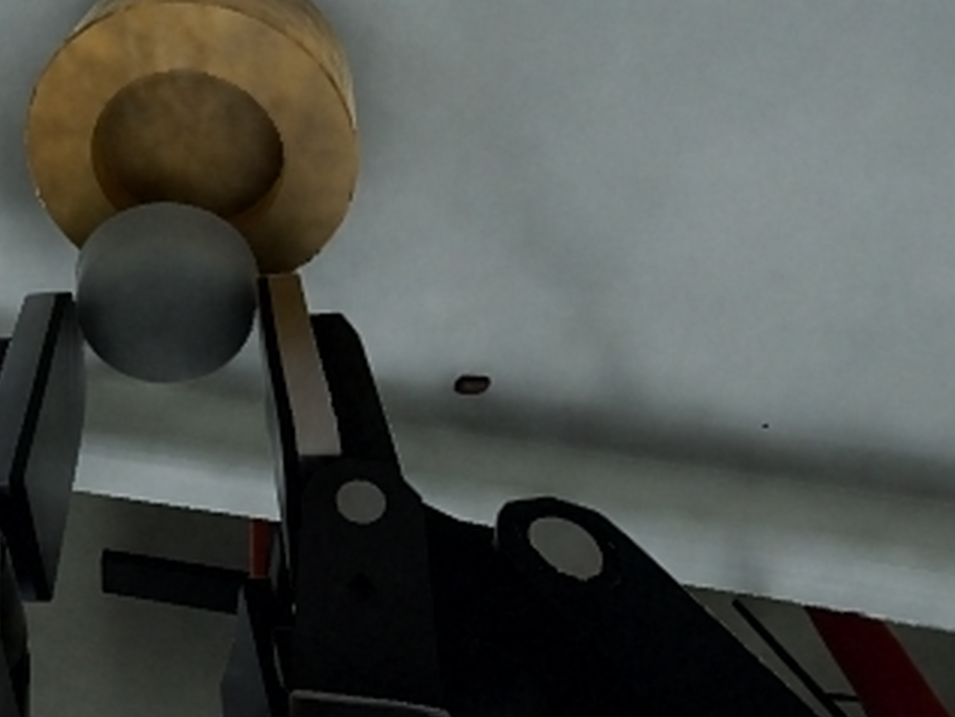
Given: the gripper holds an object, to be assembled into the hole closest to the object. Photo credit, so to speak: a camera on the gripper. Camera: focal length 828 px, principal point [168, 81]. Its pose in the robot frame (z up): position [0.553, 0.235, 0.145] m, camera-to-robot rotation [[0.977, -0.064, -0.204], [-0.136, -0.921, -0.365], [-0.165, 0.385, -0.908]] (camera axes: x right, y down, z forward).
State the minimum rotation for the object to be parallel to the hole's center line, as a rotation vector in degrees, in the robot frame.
[-1, -8, 0]
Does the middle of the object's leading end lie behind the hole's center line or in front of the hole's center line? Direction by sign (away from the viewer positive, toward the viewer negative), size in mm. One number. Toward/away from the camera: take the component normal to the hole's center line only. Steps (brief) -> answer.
Leading end at [166, 281], hole at [186, 160]
Gap along the axis ≈ 4.5 mm
Pushed straight in, it lands at [171, 265]
Its miss has a component of 103.9 px away from the viewer
Scale that way ≈ 5.2 px/mm
Offset = 103.9 / 5.2 = 20.0 mm
Answer: +20.0
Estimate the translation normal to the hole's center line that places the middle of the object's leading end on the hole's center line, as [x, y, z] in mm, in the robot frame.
[5.1, 19.5, 0.0]
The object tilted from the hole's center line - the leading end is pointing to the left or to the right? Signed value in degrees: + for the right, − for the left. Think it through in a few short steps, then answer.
Leading end at [166, 281]
10 mm back along its center line: [164, 322]
If it were straight, that would be at [155, 321]
The difference has a component of 8.9 px to the right
At about 6.61 px/mm, that's 8.9 / 6.61 = 1.3 mm
Its back end leans asin(1.3 / 10) = 7° that way, so its leading end points to the left
Answer: -7
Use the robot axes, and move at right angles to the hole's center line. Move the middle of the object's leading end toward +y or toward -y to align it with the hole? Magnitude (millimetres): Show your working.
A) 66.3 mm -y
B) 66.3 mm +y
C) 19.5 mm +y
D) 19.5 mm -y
Move to the right ≈ -2.4 mm, along [0.93, -0.37, 0.00]
Move away from the viewer ≈ -20.0 mm, along [-0.37, -0.93, 0.00]
y: -2.4 × -0.37 + -20.0 × -0.93 = 19.5 mm
Answer: C
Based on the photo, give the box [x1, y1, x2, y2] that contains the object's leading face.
[76, 202, 258, 353]
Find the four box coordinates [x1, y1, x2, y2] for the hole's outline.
[90, 70, 284, 243]
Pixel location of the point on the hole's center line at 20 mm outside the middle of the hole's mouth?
[164, 230]
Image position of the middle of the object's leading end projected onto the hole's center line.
[181, 174]
